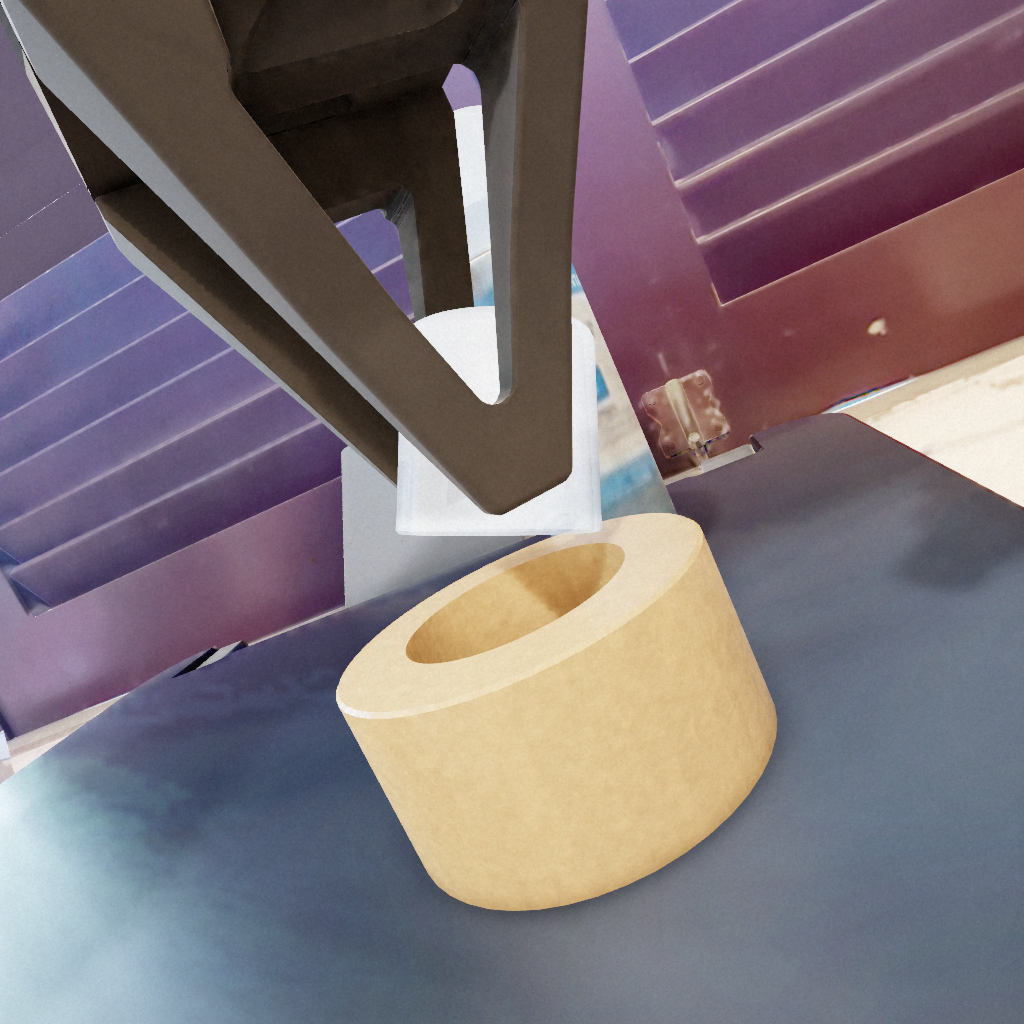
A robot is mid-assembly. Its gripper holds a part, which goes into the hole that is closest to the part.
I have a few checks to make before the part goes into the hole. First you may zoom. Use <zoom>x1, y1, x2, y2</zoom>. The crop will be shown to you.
<zoom>210, 300, 720, 810</zoom>
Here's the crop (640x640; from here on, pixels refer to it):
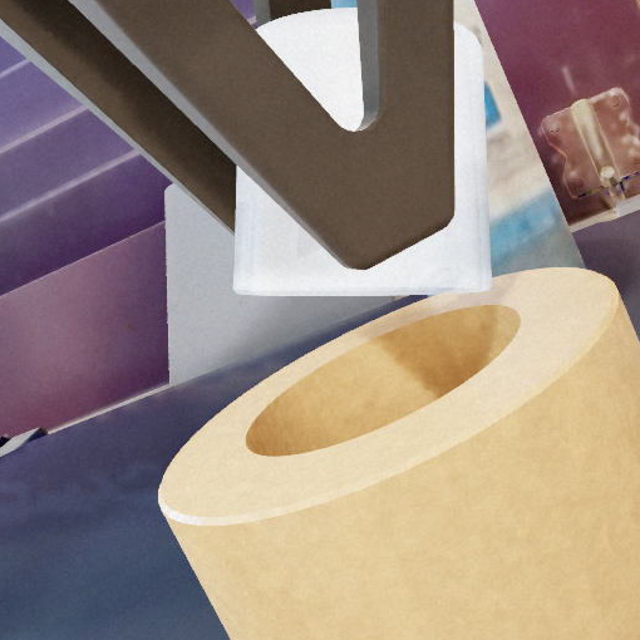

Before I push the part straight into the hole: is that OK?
No. Swing the part's rear end 24.5° left and 8.0° closer to the camera, pivoting on its bottom. Move the part 0.25 cm left and 0.69 cm closer to the camera. Then slide it straight in.
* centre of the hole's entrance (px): (381, 373)
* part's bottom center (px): (363, 290)
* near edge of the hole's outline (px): (400, 419)
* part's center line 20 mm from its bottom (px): (361, 146)
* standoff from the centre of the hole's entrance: 0.98 cm
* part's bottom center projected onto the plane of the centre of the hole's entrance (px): (392, 353)
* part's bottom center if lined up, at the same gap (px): (350, 307)
